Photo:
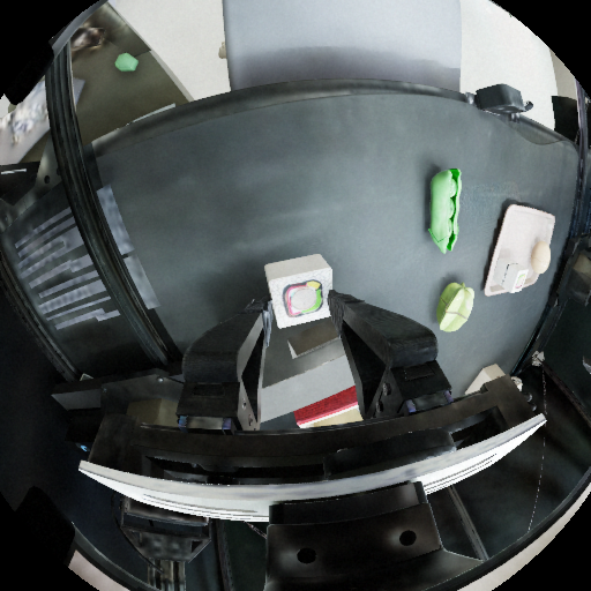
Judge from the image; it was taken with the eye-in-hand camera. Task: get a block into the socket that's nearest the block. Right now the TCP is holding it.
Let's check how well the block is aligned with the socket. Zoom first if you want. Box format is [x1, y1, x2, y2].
[220, 220, 370, 370]
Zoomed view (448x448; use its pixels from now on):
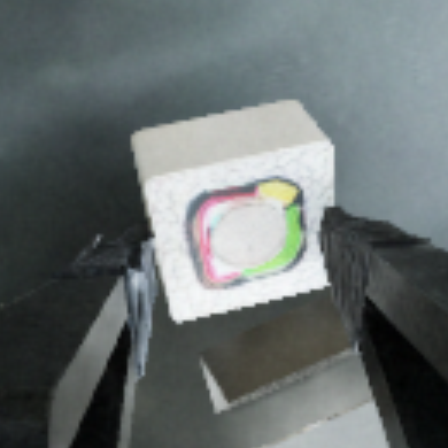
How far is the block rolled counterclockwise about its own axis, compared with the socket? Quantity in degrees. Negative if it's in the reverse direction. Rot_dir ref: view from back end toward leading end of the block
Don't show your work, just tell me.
0.4
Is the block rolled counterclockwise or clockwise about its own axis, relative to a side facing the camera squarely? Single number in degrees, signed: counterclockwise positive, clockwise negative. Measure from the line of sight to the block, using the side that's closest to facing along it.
11.0
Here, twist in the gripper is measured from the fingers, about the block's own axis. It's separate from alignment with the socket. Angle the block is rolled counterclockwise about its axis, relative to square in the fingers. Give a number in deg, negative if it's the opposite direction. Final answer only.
9.8
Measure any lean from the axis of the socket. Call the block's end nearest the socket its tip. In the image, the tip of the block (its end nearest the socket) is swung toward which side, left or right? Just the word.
left
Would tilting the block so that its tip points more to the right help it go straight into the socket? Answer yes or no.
yes
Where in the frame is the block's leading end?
[244, 276]
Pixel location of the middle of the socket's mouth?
[278, 350]
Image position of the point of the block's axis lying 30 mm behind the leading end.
[231, 162]
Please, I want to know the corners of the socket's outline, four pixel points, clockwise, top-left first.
[198, 352], [333, 291], [366, 347], [216, 414]
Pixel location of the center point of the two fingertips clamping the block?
[233, 231]
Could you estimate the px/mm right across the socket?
4.0
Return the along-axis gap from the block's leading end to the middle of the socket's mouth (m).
0.0261 m
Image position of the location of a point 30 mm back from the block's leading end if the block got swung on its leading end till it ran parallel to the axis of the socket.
[195, 170]
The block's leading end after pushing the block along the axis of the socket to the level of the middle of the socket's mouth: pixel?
[278, 350]
